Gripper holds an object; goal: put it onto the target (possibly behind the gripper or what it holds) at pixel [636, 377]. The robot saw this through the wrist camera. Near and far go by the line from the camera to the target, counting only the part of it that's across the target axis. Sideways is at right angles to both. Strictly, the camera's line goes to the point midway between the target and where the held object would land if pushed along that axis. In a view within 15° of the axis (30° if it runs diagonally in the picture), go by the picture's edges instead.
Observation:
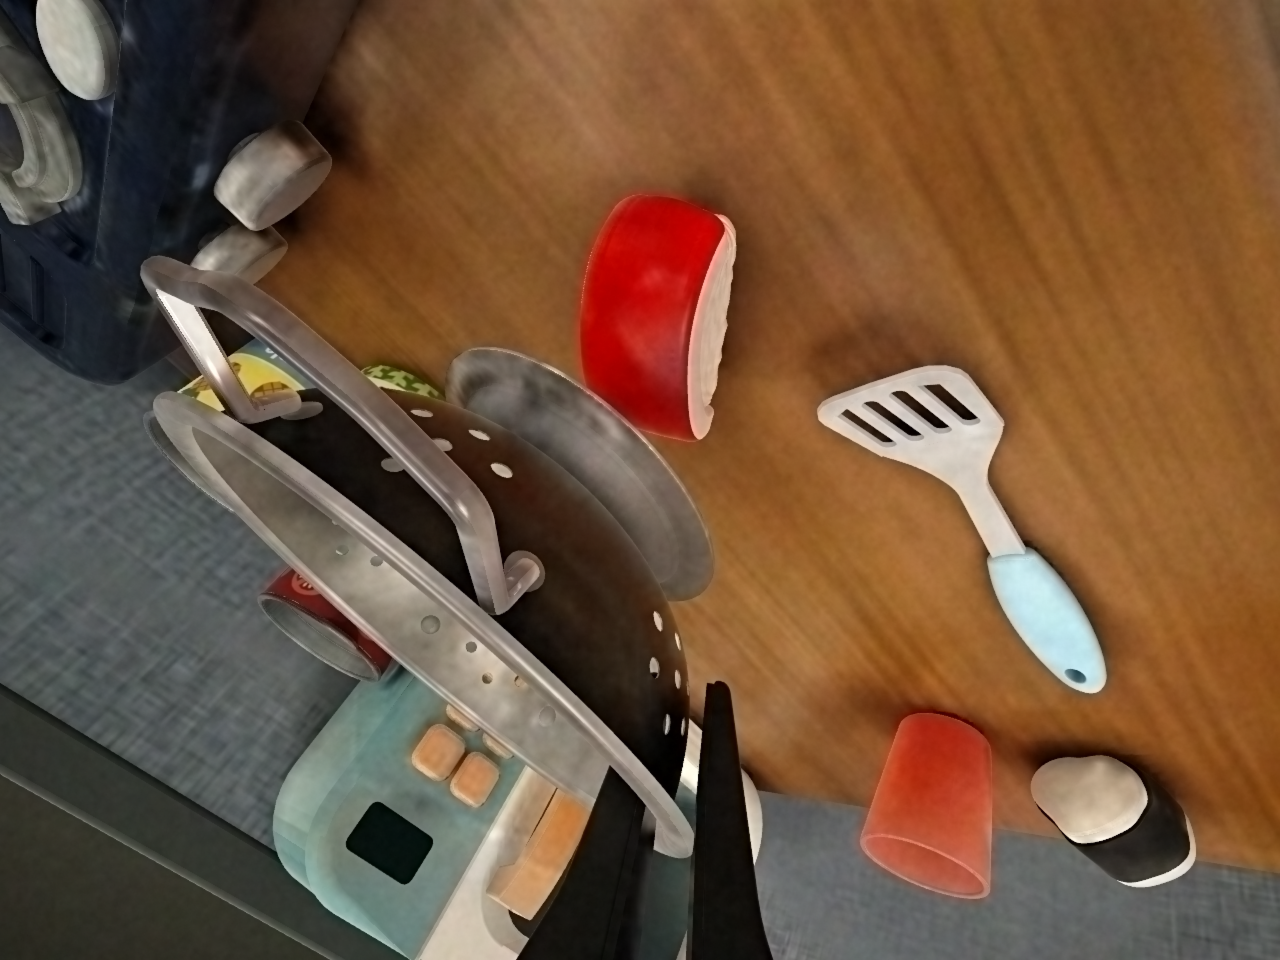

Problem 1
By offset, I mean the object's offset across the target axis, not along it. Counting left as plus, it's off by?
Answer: -2.3 mm
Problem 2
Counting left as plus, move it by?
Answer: 2.3 mm
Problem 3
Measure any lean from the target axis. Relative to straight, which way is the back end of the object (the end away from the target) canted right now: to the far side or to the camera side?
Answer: Far side
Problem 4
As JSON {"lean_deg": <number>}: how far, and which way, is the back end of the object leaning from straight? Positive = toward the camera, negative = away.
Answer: {"lean_deg": -9}
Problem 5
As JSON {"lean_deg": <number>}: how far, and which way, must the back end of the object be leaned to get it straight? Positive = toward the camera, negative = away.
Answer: {"lean_deg": 9}
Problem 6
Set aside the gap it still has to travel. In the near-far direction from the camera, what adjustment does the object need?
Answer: Move it farther from the camera.
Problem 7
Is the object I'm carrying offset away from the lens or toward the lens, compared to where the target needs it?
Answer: It's offset toward the lens.
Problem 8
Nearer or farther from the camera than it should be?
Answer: nearer
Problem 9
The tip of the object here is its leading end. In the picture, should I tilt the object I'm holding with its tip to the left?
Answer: Yes
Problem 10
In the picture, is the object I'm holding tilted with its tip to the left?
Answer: No
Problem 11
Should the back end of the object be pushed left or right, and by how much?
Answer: Right, 6°
